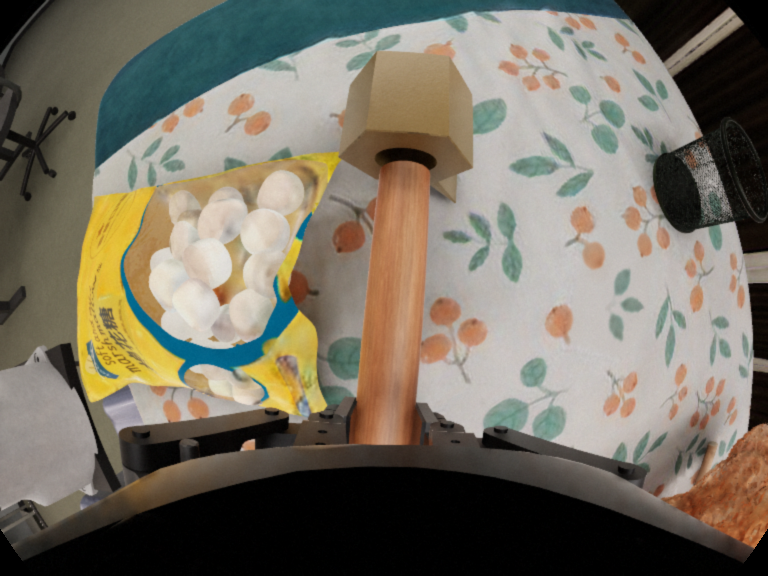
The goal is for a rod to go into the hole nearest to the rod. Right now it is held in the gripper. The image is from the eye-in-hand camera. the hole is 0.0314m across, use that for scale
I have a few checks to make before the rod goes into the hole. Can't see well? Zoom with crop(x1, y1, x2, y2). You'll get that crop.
crop(280, 130, 540, 390)
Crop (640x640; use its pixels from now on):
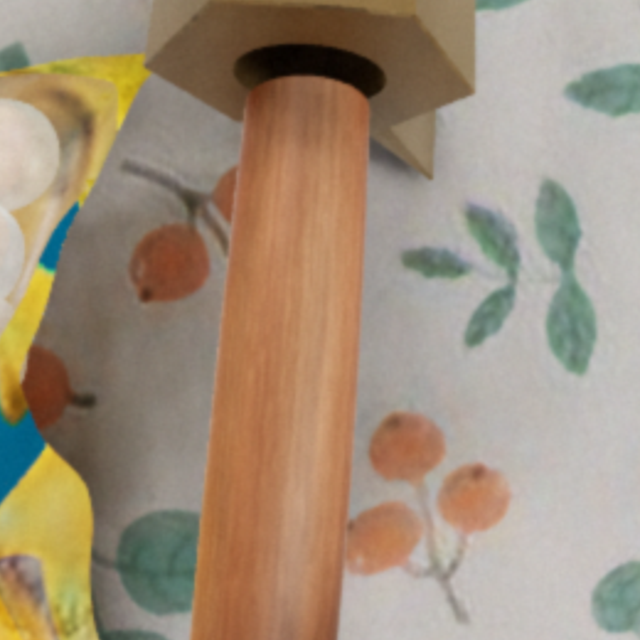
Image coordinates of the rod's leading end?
[308, 105]
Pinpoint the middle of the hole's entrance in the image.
[309, 77]
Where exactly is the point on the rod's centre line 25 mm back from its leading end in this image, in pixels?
[300, 214]
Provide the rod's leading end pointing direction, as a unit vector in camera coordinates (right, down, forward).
[0.08, -0.99, 0.13]
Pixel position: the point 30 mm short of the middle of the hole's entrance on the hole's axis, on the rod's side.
[298, 216]
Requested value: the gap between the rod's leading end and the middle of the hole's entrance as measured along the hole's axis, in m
0.0043
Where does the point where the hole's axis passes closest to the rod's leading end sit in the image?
[307, 96]
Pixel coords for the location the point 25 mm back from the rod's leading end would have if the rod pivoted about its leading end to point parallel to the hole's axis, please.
[299, 219]
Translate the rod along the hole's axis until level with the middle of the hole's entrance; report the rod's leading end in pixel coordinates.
[309, 87]
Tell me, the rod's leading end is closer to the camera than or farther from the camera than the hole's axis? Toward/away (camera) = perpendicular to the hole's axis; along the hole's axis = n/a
farther
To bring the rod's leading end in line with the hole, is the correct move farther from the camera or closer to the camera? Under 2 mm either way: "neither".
closer
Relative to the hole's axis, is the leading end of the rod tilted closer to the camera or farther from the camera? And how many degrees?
7 degrees farther
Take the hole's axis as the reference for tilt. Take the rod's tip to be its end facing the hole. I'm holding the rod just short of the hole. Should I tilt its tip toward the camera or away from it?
Toward the camera.
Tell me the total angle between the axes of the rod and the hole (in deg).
7
